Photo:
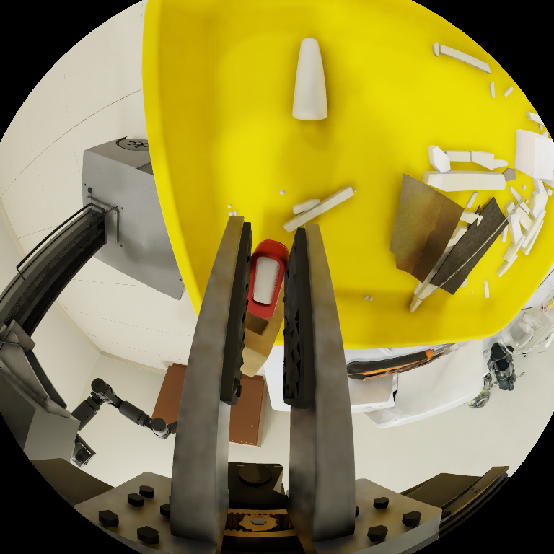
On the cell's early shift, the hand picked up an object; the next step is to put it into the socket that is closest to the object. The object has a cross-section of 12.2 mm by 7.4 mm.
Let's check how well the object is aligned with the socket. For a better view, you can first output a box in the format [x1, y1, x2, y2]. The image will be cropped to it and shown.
[220, 240, 350, 370]
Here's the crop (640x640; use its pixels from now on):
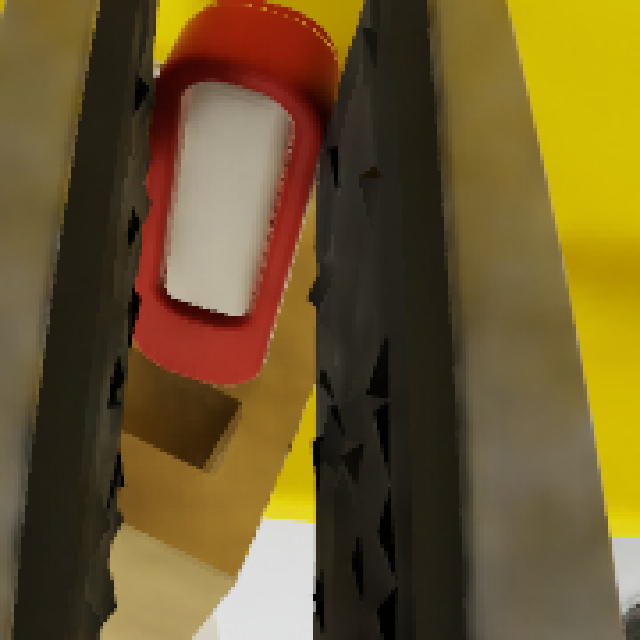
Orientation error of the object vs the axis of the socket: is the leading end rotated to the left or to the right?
Right
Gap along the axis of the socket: 13.6 mm
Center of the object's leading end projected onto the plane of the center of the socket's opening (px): (164, 423)
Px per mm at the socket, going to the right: 9.7
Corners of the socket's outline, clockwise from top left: (121, 341), (247, 404), (214, 477), (81, 409)
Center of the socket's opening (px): (166, 407)
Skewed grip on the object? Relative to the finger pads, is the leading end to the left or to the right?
Left
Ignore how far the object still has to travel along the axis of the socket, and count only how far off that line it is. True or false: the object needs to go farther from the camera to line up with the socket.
True
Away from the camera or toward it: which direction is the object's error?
Toward the camera.
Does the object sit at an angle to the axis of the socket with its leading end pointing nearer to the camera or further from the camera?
Further
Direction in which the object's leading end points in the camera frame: [-0.16, 0.65, 0.74]
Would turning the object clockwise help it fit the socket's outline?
Yes.
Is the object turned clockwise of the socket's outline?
No.
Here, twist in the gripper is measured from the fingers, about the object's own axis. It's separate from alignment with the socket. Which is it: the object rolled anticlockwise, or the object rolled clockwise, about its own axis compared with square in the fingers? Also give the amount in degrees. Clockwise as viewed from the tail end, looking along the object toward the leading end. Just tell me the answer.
Clockwise, 14°
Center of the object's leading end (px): (201, 348)
